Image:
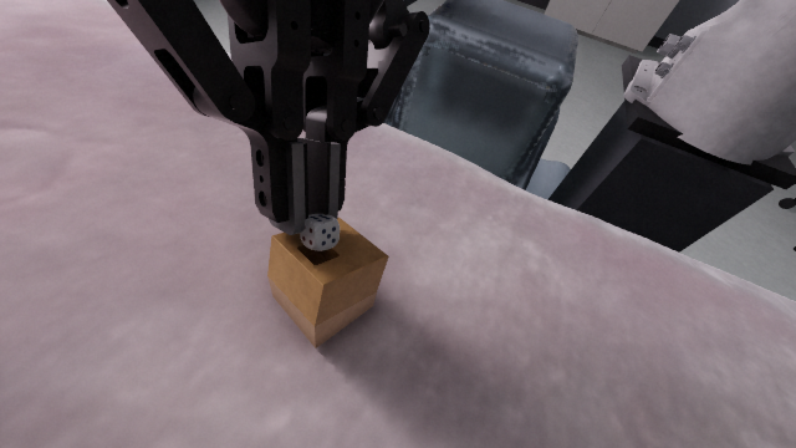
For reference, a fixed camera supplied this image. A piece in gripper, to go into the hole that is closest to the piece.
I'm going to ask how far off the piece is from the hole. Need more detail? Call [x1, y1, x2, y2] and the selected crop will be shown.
[270, 170, 400, 300]
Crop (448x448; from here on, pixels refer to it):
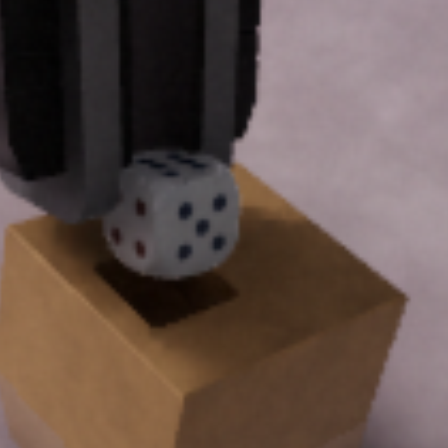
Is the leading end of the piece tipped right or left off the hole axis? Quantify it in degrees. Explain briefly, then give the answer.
Leading end at (171, 258)
10 mm back along its center line: (172, 183)
If it were straight, that would be at (183, 192)
The difference has a component of 13.4 px left
At about 8.39 px/mm, that's 13.4 / 8.39 = 1.6 mm
Its rear end leans asin(1.6 / 10) = 9° that way, so its leading end points right
Answer: right, 9°
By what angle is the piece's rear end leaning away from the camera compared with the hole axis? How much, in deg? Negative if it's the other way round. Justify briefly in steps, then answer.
If it were straight, the piece would be seen about 54° from end-on
It's seen about 67° from end-on
Its rear end leans 67 - 54 = 13° away from the camera, so its leading end points toward the camera
Answer: 13
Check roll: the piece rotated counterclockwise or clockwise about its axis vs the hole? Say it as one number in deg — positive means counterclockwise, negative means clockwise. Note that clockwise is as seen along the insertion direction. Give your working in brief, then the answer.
Across its leading end, its midline runs from (128, 270) to (211, 247)
Matched to the hole, that would run from (129, 271) to (209, 246)
So it's rolled about 3° clockwise
Answer: -3
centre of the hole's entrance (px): (167, 281)
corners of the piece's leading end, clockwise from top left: (100, 253), (182, 232), (241, 263), (157, 287)
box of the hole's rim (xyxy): [89, 238, 242, 329]
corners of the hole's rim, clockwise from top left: (89, 267), (177, 238), (242, 295), (155, 329)
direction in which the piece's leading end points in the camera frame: [-0.09, 0.94, 0.32]
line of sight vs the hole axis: 53°
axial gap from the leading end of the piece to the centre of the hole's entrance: 3.5 mm
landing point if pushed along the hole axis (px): (166, 280)
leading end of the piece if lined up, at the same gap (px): (171, 259)
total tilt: 16°
